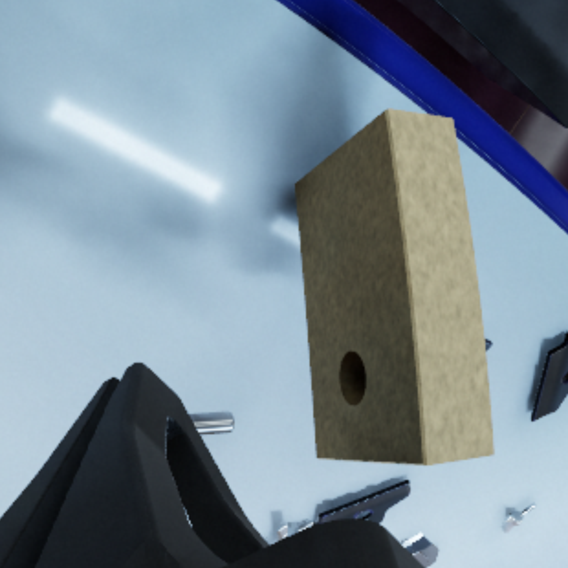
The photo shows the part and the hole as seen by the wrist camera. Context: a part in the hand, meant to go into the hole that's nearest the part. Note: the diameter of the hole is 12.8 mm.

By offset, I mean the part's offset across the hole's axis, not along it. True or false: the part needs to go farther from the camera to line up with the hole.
False
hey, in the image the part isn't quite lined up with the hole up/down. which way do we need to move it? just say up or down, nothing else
up
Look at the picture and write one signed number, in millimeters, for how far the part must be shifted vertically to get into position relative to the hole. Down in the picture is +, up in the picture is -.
-8 mm
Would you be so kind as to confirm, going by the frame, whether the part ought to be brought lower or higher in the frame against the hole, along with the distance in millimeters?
Higher, 8 mm
